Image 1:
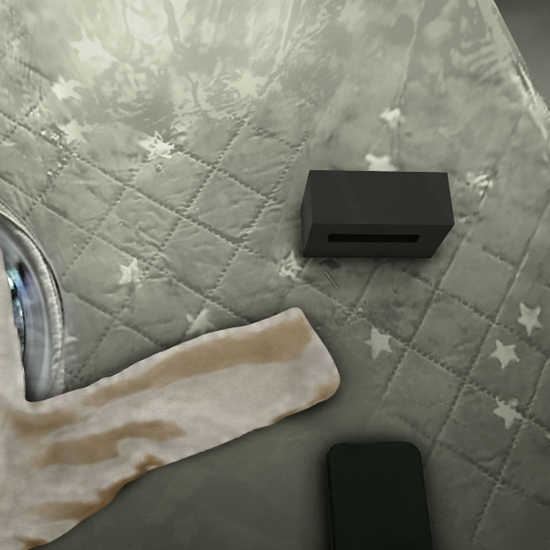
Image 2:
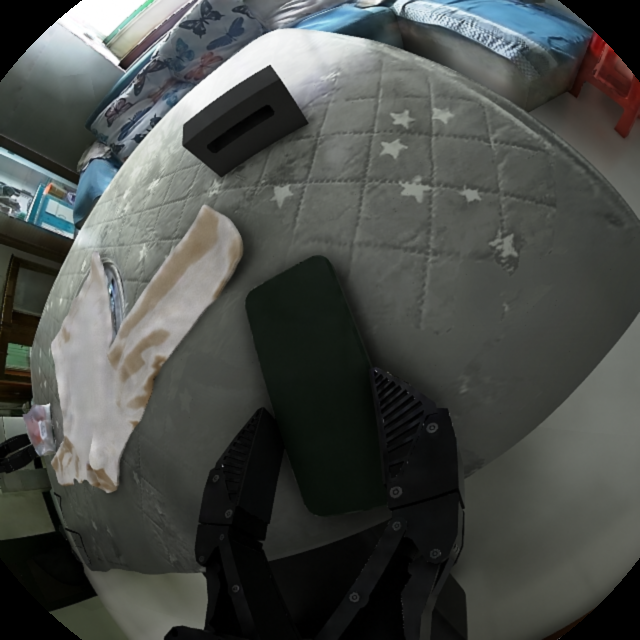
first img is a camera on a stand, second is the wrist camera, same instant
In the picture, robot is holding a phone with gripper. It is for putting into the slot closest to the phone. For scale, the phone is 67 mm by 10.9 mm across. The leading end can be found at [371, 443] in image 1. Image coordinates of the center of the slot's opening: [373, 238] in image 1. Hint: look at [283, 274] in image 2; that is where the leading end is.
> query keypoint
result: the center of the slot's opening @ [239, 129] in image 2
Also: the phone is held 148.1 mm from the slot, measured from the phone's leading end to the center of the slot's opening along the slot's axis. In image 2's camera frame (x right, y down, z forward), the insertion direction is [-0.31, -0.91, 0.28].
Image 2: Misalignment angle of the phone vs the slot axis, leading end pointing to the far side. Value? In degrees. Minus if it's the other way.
2
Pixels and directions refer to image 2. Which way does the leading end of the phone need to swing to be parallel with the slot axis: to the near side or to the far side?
near side
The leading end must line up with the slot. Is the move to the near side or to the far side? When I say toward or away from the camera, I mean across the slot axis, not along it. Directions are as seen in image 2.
near side
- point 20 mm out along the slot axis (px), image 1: [375, 262]
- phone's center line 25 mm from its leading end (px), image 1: [375, 479]
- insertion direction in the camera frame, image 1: [-0.03, -0.92, 0.39]
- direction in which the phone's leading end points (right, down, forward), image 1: [-0.04, -0.91, 0.41]
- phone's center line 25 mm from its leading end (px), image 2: [293, 306]
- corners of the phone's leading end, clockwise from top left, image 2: [246, 290], [316, 252], [322, 257], [254, 294]
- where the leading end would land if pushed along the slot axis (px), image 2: [247, 149]
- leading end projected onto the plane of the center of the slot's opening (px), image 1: [356, 252]
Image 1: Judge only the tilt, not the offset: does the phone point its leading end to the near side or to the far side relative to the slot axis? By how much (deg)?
far side, 1°
